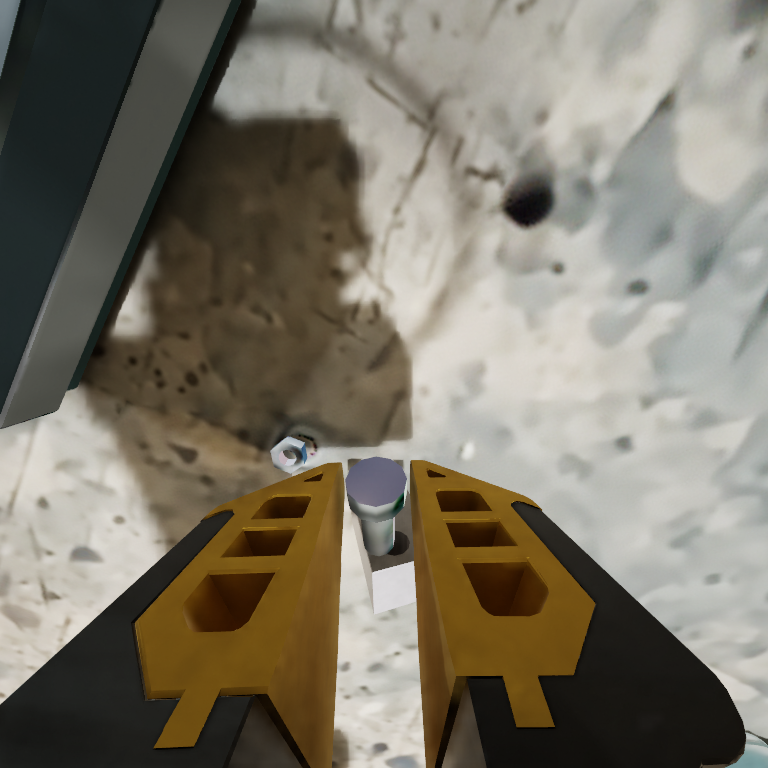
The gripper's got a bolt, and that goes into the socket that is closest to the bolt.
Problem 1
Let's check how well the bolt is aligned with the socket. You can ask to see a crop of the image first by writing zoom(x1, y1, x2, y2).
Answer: zoom(230, 440, 490, 700)
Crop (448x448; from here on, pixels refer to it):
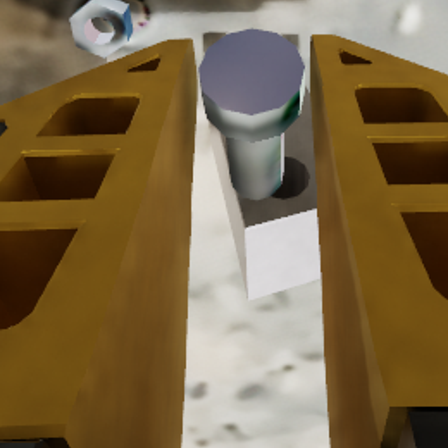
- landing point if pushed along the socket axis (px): [258, 227]
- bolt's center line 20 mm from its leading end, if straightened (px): [253, 86]
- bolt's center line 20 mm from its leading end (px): [253, 109]
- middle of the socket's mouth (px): [282, 176]
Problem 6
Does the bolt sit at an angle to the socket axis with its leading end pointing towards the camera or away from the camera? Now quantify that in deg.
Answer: 16 deg away
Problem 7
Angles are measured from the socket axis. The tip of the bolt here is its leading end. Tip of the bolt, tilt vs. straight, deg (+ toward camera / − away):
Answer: -16°
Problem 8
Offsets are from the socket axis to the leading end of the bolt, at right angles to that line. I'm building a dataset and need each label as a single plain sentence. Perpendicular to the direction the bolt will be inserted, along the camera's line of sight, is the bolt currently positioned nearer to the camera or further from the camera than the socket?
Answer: It is positioned nearer to the camera.
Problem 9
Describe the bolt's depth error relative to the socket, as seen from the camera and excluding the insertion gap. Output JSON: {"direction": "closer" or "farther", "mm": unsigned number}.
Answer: {"direction": "closer", "mm": 13.0}
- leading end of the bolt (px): [256, 172]
